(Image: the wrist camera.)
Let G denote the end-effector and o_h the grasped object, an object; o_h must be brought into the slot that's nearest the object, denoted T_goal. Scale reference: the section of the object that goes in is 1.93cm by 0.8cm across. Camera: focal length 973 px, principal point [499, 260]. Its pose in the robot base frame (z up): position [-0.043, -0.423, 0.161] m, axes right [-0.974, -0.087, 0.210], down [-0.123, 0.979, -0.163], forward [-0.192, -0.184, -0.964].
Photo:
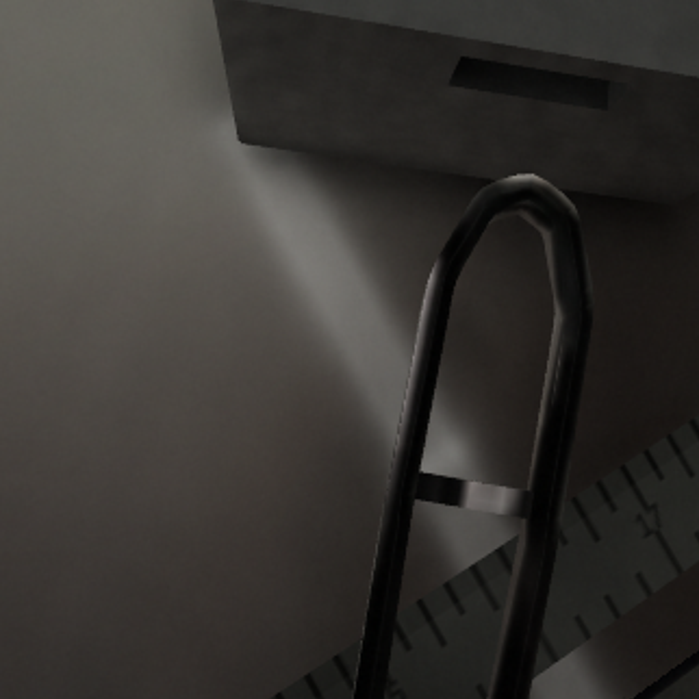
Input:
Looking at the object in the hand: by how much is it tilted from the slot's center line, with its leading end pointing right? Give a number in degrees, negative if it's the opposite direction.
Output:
6
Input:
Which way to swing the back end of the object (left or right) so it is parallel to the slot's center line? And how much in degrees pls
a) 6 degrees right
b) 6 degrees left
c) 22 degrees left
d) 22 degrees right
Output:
a
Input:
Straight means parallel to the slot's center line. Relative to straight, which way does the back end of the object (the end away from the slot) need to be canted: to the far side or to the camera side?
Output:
Far side
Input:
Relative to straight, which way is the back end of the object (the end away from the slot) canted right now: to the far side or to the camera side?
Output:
Camera side
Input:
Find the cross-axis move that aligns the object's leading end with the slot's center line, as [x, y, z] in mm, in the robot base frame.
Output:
[-0.7, 0.0, -2.9]
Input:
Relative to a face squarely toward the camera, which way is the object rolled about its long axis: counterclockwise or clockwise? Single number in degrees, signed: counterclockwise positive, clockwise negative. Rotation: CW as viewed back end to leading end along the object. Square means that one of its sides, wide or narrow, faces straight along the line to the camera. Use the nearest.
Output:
-6
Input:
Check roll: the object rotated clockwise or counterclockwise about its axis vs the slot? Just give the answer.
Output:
Counterclockwise
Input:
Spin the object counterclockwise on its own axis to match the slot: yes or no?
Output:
No
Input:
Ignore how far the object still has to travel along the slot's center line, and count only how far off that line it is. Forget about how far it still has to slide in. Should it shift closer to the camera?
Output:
No
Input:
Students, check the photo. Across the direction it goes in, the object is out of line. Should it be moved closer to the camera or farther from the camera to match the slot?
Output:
Farther
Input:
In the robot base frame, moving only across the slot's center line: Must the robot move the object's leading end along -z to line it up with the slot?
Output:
Yes
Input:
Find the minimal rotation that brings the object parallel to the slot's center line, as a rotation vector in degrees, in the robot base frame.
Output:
[0, 0, 7]
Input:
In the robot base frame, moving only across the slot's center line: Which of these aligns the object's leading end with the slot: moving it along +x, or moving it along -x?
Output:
-x
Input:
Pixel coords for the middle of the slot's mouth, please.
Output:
[538, 84]
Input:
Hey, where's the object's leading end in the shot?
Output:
[529, 183]
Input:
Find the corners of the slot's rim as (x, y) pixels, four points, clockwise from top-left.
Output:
[461, 56], [633, 84], [607, 110], [447, 85]
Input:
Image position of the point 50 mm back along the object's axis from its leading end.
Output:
[442, 613]
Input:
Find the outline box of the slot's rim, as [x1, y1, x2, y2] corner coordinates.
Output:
[447, 56, 633, 110]
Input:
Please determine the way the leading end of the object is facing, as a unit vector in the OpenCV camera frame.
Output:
[0.20, -0.96, 0.21]
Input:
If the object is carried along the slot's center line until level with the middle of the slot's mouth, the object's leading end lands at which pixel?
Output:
[538, 76]
